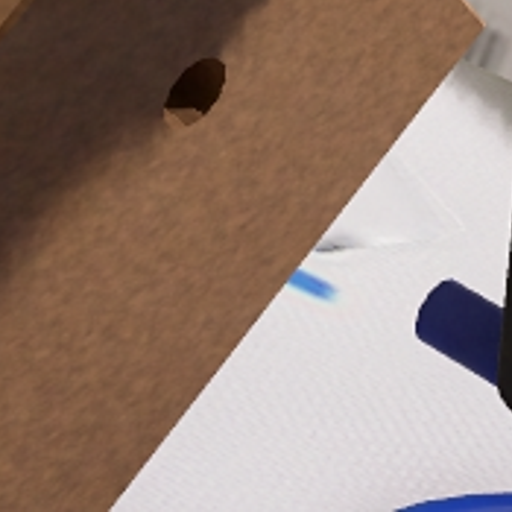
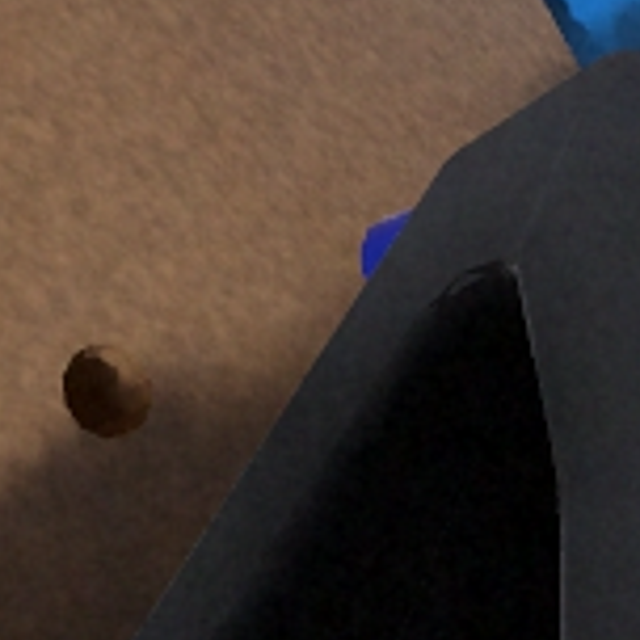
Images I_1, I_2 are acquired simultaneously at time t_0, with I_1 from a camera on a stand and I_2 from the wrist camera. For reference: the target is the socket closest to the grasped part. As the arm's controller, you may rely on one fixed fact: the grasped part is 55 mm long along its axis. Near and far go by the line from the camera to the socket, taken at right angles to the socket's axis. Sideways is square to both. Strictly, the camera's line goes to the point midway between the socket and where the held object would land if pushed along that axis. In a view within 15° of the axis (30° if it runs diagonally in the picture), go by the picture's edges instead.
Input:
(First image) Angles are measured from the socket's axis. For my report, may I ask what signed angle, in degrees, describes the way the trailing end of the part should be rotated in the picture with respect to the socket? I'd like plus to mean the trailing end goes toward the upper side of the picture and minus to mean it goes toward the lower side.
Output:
-7°
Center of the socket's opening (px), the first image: (195, 93)
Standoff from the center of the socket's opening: 33.3 mm
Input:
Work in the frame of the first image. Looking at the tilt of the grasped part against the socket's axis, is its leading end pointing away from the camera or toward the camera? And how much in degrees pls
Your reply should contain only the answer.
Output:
Away, 4°
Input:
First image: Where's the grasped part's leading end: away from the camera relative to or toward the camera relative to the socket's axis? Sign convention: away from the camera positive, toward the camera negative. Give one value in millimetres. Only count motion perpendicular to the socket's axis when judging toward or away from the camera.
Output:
-0.7
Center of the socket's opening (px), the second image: (108, 390)
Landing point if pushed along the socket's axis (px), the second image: (129, 385)
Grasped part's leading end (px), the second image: (397, 262)
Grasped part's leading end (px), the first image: (437, 310)
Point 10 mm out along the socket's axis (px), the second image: (176, 359)
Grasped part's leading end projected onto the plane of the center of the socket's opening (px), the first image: (179, 106)
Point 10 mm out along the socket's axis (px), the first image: (267, 149)
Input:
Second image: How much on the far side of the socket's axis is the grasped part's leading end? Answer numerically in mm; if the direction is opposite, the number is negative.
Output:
2.0
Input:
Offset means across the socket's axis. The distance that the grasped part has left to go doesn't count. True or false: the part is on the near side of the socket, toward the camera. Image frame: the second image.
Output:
False
